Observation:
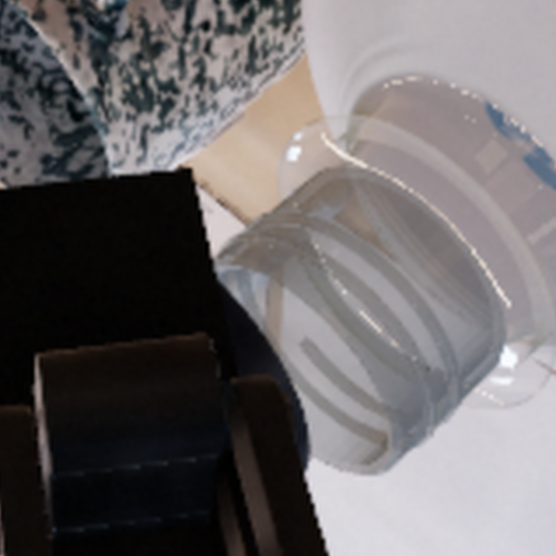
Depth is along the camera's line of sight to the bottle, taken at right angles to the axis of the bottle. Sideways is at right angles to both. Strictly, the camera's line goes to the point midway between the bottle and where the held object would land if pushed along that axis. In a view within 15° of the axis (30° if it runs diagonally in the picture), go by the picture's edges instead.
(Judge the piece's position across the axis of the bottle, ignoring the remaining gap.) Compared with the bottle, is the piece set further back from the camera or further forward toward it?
Further back

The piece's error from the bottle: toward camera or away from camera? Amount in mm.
Away from camera, 3 mm.

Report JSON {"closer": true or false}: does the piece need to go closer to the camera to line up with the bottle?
{"closer": true}

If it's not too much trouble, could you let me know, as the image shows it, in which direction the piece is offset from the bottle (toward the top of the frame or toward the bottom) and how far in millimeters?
Toward the top of the frame, 8 mm

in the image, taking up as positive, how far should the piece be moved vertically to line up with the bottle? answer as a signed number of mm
-8 mm

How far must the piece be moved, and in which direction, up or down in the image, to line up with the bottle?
8 mm down
